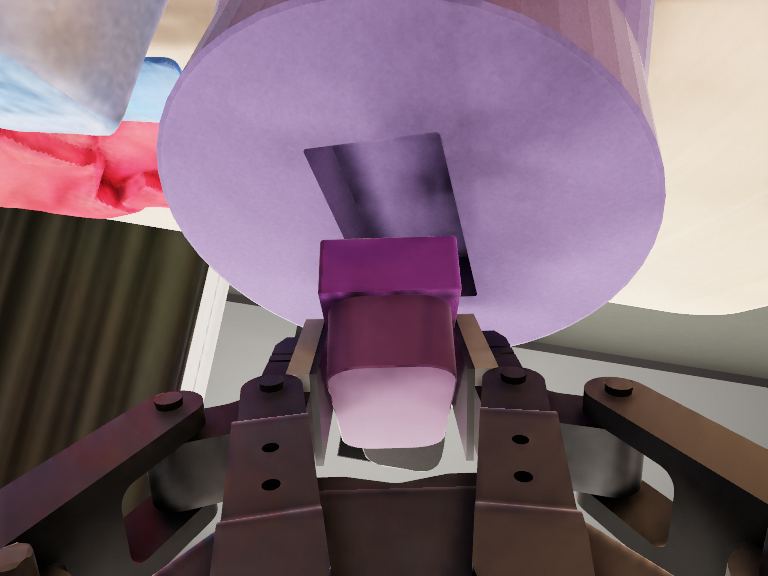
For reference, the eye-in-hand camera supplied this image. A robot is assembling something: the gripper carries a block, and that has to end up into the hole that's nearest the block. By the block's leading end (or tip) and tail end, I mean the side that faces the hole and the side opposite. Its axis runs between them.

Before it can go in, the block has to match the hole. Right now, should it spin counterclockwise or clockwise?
counterclockwise
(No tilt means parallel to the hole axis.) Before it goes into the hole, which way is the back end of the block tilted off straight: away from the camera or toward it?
The back end is tilted 5° away from the camera.
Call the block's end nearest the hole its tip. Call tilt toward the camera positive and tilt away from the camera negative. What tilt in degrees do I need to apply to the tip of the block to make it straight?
-5°
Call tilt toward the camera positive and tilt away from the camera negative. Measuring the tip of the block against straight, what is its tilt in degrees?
+5°
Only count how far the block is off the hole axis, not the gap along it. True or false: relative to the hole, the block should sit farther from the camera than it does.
False
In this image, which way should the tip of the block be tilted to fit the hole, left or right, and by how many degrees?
Right, 10 degrees
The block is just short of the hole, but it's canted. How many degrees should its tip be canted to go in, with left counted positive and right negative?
-10°
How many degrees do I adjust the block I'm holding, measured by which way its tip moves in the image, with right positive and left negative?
10°
